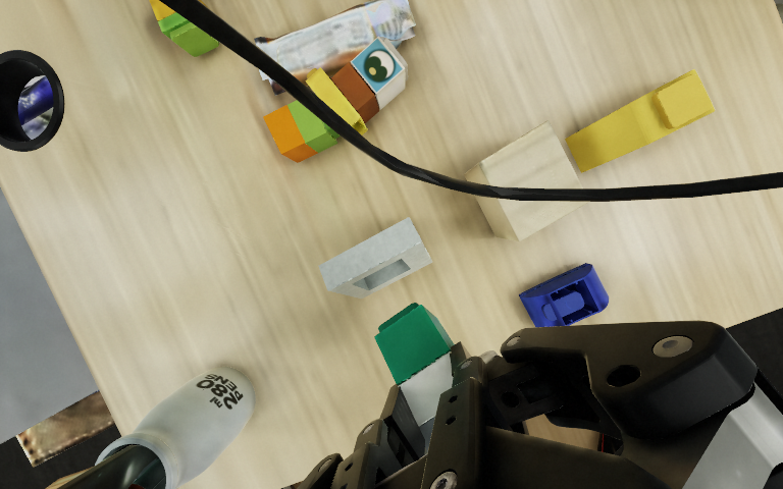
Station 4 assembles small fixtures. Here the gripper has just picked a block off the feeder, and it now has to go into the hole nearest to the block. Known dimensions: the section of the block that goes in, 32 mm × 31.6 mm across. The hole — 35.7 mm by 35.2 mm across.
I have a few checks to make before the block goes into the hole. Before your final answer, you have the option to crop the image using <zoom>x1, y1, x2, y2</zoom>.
<zoom>220, 200, 480, 460</zoom>
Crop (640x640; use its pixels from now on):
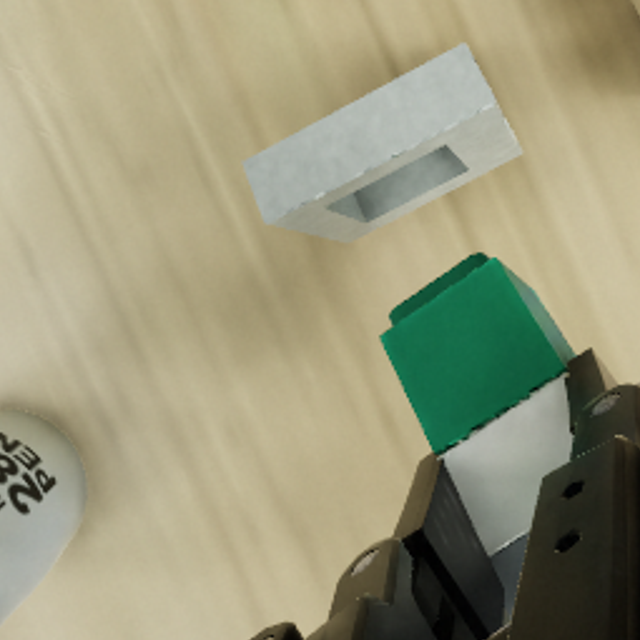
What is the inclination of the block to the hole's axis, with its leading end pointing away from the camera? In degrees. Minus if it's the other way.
15.0
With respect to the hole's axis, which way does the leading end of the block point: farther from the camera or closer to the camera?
Farther
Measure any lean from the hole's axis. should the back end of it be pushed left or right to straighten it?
left
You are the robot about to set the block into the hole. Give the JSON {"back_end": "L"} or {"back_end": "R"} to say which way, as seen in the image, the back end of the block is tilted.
{"back_end": "R"}
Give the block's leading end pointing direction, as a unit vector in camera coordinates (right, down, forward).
[-0.44, -0.69, 0.57]
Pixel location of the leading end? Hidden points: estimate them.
(451, 293)
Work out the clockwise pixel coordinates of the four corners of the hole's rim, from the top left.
(322, 208), (445, 143), (470, 169), (366, 223)
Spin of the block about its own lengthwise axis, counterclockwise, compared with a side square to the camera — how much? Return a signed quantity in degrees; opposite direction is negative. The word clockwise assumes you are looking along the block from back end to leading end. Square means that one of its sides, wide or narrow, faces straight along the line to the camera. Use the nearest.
12.6
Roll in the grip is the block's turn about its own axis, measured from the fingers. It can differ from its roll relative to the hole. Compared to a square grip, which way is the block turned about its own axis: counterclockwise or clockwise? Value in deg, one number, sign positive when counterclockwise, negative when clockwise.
0.6
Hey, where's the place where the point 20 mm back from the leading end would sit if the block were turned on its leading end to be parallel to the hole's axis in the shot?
(488, 374)
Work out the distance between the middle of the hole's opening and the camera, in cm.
19.5 cm
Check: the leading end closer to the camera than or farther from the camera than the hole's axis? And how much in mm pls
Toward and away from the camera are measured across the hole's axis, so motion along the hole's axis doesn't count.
Hard to tell from this view: probably between 21.0 mm closer and 9.0 mm closer. A closer look or another angle would help.
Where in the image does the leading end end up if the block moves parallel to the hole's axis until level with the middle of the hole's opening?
(396, 174)
